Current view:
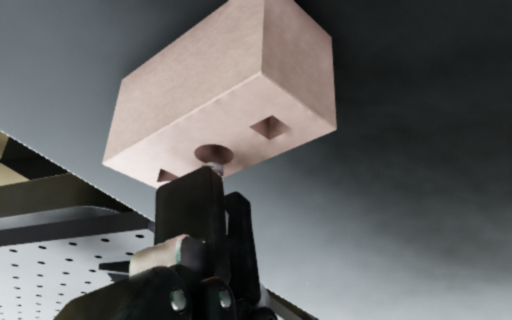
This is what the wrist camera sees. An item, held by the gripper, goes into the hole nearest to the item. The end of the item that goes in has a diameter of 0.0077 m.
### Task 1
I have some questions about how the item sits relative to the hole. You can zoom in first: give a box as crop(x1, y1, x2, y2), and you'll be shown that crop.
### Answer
crop(180, 100, 280, 200)
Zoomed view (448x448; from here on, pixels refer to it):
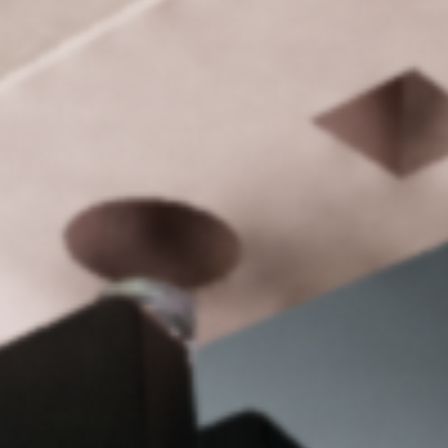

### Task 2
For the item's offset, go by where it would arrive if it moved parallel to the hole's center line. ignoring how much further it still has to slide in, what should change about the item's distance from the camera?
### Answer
make it closer

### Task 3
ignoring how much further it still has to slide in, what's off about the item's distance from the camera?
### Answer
it's too far
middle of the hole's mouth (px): (153, 245)
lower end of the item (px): (146, 307)
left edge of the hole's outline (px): (62, 236)
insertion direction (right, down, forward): [0.04, -0.86, 0.50]
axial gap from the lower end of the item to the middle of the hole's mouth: 2 mm
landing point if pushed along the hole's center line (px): (148, 288)
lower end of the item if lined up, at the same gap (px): (151, 265)
